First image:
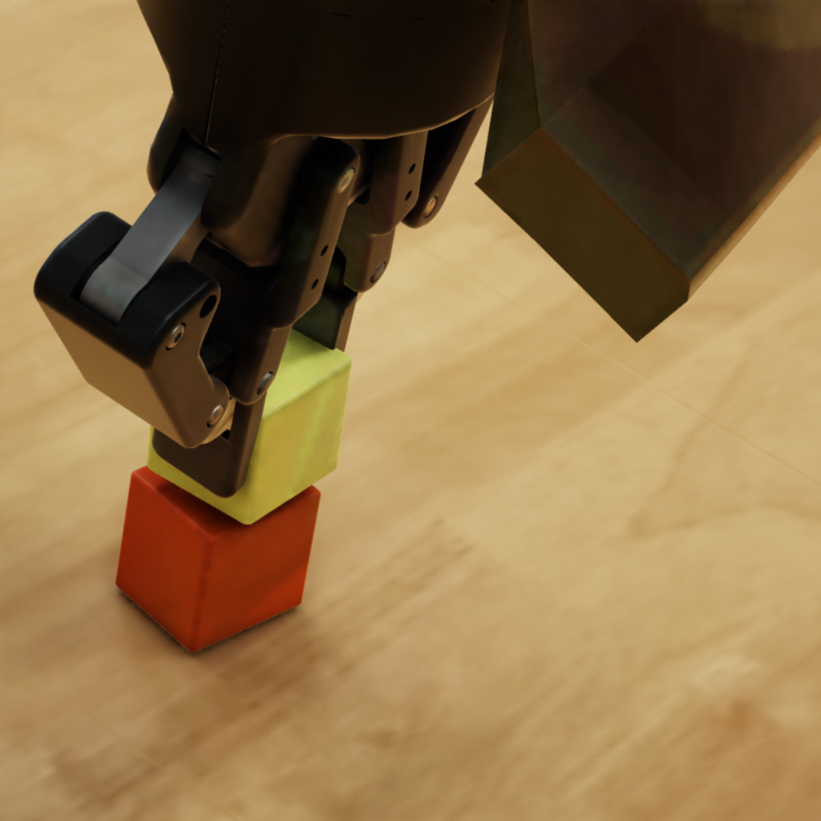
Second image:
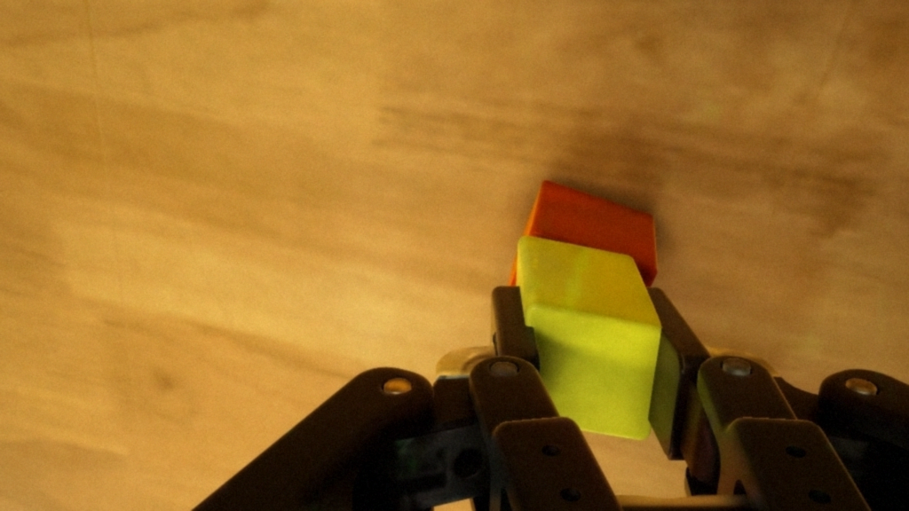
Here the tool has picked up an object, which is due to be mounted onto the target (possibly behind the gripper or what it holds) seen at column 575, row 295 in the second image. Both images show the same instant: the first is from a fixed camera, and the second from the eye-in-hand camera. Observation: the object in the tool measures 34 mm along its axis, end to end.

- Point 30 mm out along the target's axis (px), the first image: (245, 370)
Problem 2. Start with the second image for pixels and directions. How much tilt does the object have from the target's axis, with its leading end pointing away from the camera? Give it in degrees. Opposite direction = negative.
+3
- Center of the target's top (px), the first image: (227, 480)
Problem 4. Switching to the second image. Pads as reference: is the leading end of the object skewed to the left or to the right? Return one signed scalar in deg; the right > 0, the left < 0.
+2
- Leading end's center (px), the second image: (572, 296)
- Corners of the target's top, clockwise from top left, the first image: (128, 469), (243, 424), (325, 492), (210, 540)
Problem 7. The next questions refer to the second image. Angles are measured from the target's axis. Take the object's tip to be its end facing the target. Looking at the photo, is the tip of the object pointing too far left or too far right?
It's pointing too far left.
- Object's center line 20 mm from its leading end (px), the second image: (583, 339)
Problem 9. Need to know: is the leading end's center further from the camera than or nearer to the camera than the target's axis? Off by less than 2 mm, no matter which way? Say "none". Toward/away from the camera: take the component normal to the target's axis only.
Nearer
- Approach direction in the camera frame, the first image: [-0.16, 0.80, 0.58]
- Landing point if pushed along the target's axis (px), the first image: (239, 484)
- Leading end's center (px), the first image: (242, 466)
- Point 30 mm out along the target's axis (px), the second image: (567, 366)
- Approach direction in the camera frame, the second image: [0.20, -0.47, 0.86]
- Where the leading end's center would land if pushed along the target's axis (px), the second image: (573, 286)
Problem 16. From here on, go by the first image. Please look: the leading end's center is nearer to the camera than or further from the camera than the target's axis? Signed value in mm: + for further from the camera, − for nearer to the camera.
-0.7
